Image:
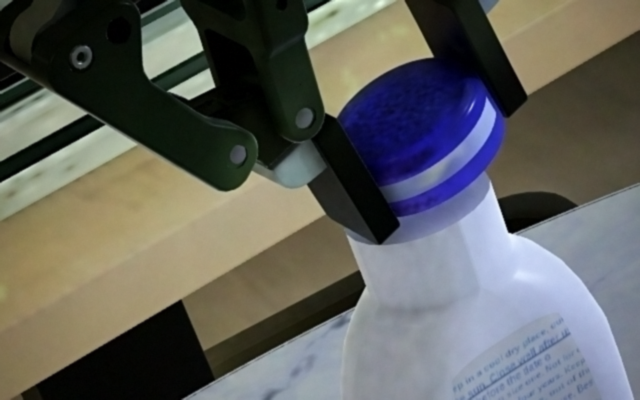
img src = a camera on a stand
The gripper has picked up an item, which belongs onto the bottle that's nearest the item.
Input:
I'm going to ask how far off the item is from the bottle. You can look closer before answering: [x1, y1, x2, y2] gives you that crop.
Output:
[240, 30, 610, 400]
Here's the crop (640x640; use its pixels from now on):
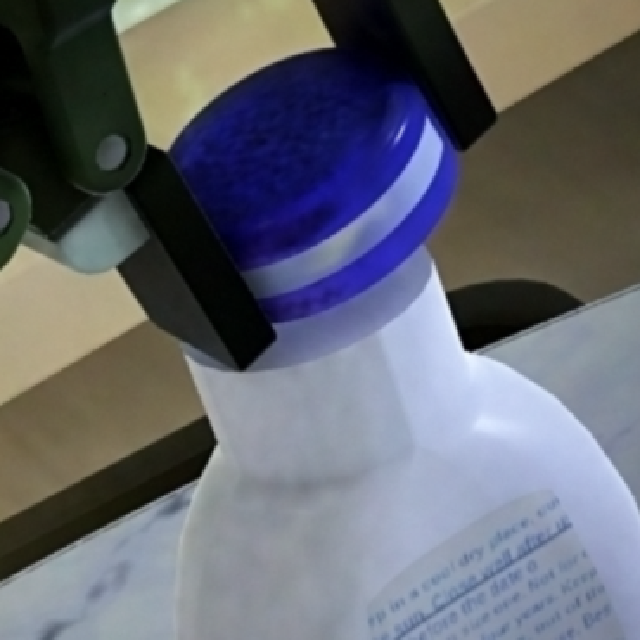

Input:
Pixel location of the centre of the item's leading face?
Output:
x=326, y=221

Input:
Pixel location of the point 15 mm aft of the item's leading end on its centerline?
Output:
x=276, y=142

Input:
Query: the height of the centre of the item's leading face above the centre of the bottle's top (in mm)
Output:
8 mm

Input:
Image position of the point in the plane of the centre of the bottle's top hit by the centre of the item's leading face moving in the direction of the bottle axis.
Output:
x=345, y=272

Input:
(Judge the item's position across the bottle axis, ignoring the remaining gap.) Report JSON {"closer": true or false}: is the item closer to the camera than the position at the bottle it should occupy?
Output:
{"closer": false}

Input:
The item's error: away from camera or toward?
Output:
Away from the camera.

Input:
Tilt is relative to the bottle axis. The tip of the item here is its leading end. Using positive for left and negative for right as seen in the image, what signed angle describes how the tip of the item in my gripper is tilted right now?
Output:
-11°

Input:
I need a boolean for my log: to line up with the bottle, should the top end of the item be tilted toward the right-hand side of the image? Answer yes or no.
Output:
yes

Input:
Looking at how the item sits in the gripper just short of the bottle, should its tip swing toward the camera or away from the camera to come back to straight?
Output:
Its tip should swing 8° toward the camera.

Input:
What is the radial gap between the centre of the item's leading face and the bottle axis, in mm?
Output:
7 mm
